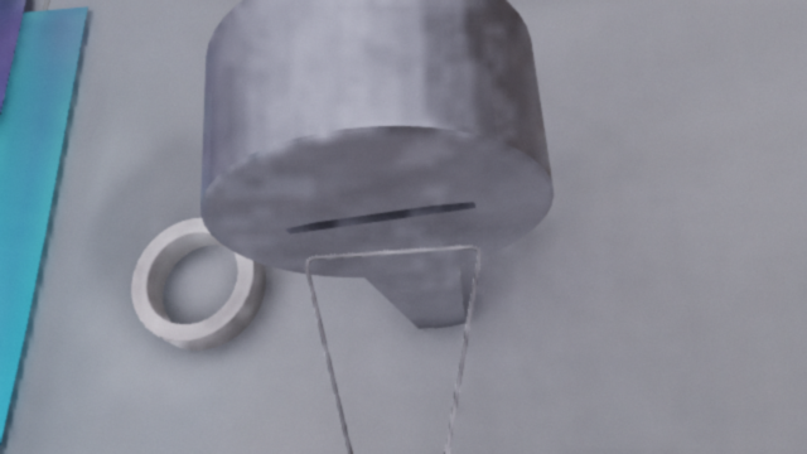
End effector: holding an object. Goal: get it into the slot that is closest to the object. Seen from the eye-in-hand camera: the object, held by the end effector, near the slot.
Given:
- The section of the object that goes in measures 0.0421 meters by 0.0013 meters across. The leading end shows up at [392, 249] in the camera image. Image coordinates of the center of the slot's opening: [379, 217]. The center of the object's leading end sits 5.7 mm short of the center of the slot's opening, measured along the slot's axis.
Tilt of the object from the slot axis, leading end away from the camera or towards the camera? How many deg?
Away, 1°
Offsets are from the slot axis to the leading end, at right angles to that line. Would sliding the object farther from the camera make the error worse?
Yes
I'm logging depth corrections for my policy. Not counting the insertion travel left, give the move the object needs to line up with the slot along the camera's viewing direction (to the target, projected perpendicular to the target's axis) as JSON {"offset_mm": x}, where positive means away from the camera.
{"offset_mm": -6.5}
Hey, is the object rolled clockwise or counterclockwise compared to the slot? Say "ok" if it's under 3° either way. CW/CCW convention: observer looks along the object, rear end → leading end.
Clockwise
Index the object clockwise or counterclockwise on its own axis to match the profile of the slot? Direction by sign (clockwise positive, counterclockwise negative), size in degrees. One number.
-8
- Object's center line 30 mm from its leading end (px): [397, 373]
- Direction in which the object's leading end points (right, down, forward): [-0.05, -0.91, 0.41]
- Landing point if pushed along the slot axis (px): [391, 227]
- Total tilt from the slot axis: 1°
